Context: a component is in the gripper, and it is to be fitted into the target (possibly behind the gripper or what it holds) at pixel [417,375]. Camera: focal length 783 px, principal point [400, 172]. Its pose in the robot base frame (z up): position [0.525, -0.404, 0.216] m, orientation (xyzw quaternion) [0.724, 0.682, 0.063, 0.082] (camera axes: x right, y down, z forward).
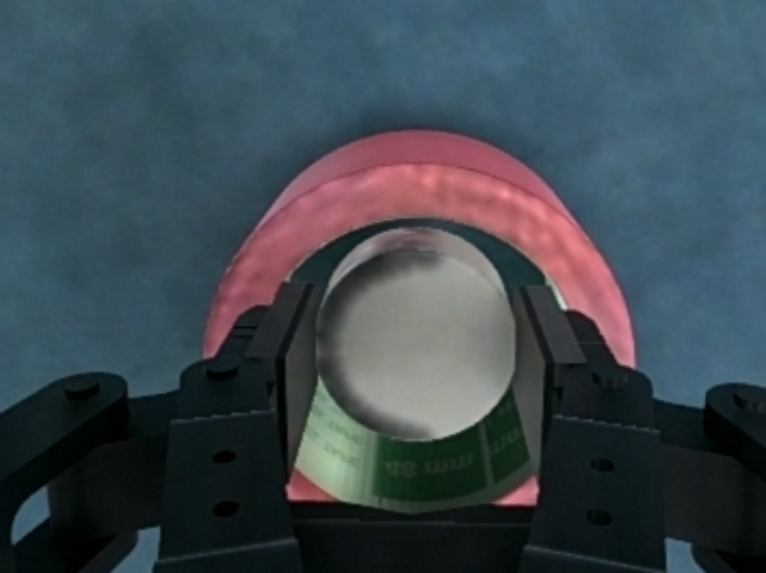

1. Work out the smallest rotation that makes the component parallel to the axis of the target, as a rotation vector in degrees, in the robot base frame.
[0, 1, 0]
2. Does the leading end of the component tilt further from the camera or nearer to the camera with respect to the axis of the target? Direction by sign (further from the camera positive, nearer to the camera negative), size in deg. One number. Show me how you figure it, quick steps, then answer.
Leading end at [415, 314]
10 mm back along its center line: [415, 332]
If it were straight, that would be at [415, 333]
The difference has a component of 0.6 px nearer to the camera
At about 4.52 px/mm, that's 0.6 / 4.52 = 0.1 mm
Its tail end leans asin(0.1 / 10) = 1° that way, so its leading end points further from the camera
=> 1
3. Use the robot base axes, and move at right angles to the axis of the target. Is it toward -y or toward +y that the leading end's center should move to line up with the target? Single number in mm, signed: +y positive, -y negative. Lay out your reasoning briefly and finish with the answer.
Move to the right ≈ 0.4 mm, along [0.06, 1.00, 0.00]
Move further from the camera ≈ 16.8 mm, along [1.00, -0.06, 0.00]
y: 0.4 × 1.0 + 16.8 × -0.06 = -0.6 mm
=> -0.6
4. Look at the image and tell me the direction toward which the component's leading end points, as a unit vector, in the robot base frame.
[0.01, 0.00, -1.00]
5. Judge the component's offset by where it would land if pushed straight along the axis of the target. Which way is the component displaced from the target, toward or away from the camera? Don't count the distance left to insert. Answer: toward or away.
toward
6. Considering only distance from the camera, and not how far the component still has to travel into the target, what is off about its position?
It is too close to the camera
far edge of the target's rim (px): [417, 521]
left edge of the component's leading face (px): [323, 314]
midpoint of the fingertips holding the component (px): [415, 340]
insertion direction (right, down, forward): [0.02, -0.20, 0.98]
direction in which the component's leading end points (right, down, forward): [0.02, -0.19, 0.98]
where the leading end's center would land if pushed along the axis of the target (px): [415, 306]
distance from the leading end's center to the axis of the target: 16.8 mm
